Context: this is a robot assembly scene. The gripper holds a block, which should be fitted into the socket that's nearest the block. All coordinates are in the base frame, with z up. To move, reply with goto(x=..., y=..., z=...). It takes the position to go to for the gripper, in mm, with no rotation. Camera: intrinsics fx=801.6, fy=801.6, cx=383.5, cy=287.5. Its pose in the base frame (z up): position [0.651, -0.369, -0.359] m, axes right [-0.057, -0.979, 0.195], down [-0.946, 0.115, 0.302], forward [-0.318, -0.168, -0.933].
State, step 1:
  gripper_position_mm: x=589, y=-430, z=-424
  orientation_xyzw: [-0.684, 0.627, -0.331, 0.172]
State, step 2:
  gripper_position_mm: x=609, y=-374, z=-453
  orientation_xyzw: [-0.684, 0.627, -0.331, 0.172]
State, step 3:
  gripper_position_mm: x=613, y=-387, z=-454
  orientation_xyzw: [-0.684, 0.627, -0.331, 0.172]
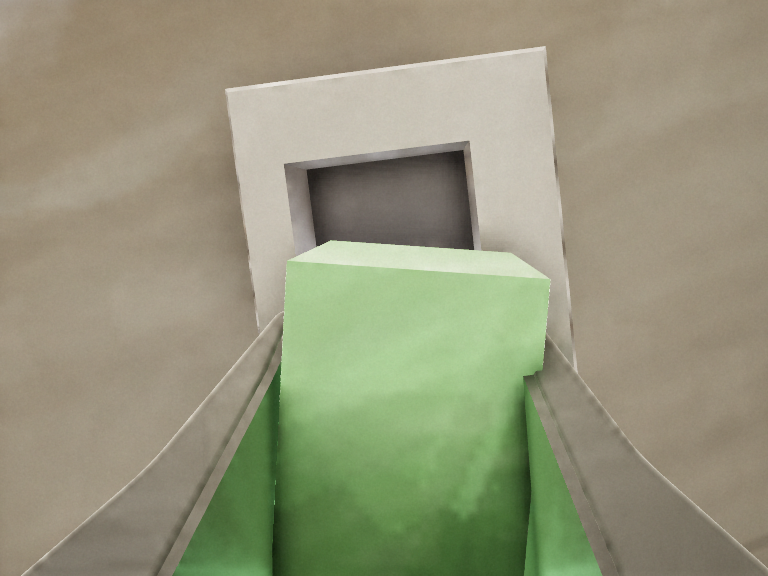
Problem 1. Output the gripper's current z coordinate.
-454 mm
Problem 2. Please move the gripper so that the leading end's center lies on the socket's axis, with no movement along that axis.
goto(x=626, y=-385, z=-457)
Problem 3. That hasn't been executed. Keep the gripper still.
goto(x=613, y=-387, z=-454)
